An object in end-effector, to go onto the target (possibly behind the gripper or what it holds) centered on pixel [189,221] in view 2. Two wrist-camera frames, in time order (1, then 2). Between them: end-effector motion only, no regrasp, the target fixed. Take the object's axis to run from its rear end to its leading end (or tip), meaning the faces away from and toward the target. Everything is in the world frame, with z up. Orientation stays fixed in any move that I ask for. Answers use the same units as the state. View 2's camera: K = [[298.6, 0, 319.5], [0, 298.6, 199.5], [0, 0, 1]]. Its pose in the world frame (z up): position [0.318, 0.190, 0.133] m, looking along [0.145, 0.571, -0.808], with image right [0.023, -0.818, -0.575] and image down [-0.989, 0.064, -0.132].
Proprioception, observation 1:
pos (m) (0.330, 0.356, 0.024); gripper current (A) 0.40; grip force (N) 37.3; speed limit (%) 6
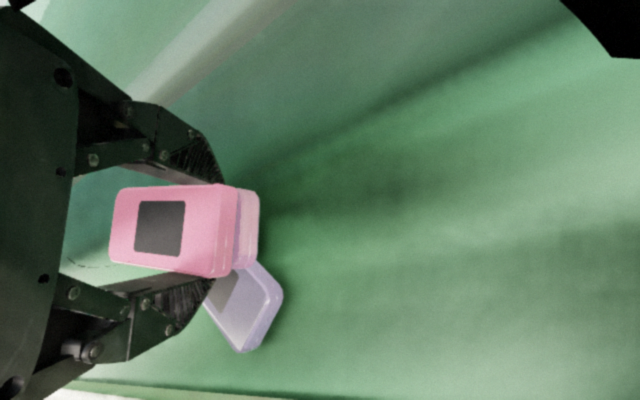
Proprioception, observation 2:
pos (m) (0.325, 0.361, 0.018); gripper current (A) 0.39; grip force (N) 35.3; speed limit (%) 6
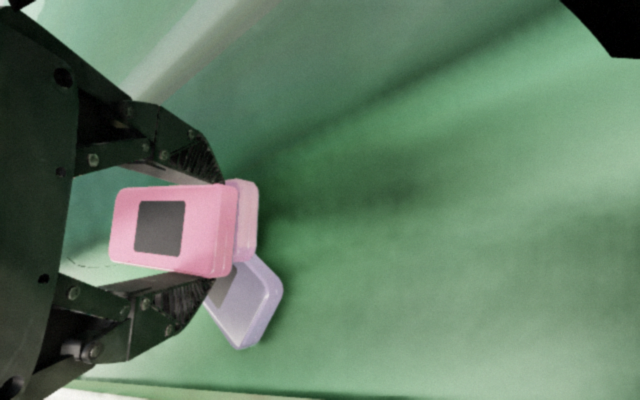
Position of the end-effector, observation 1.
(0.330, 0.356, 0.024)

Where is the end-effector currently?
(0.325, 0.361, 0.018)
